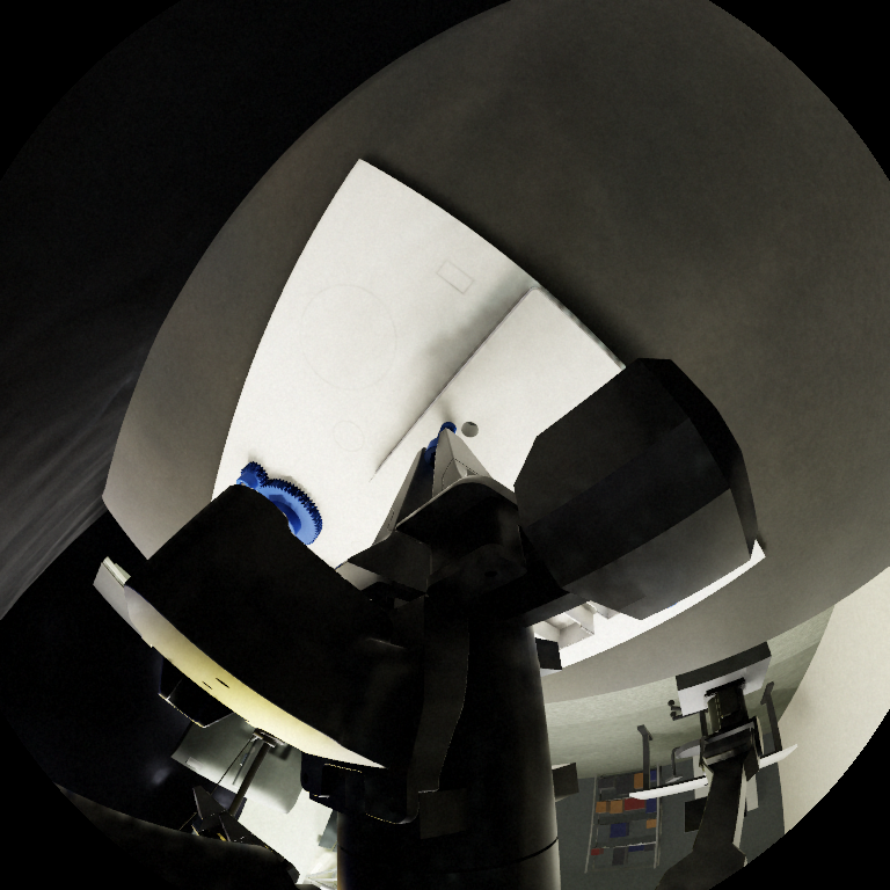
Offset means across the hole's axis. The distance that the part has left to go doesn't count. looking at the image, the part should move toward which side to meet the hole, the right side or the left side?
the right side

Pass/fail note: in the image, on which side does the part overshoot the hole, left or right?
Left

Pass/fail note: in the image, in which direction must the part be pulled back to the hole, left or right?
Right
